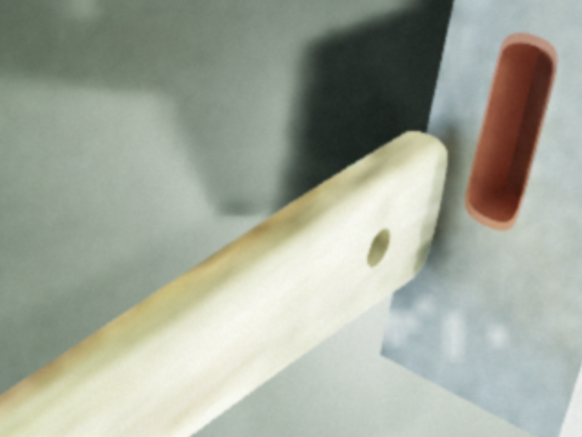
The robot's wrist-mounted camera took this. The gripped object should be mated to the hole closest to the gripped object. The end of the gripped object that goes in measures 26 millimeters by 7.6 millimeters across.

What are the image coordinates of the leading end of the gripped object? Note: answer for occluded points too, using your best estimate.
[423, 197]

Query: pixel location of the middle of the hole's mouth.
[509, 135]

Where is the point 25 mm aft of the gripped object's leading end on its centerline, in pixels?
[344, 254]

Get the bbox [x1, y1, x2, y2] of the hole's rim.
[469, 42, 551, 221]

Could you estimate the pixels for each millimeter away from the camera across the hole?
5.7

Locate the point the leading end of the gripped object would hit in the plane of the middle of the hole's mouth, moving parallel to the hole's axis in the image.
[431, 194]

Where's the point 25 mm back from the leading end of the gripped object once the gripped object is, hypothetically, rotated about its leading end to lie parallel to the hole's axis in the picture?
[323, 237]

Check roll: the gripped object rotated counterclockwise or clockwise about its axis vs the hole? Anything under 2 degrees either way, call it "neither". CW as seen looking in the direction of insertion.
neither

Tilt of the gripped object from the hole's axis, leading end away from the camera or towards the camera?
away

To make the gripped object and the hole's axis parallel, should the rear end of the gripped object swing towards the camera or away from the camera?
away

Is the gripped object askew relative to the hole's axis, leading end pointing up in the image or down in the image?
up

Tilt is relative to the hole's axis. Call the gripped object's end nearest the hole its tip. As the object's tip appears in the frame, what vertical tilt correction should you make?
Tip tilted down

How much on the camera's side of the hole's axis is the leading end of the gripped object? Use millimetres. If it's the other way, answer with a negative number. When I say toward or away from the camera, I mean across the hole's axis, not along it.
-17.4
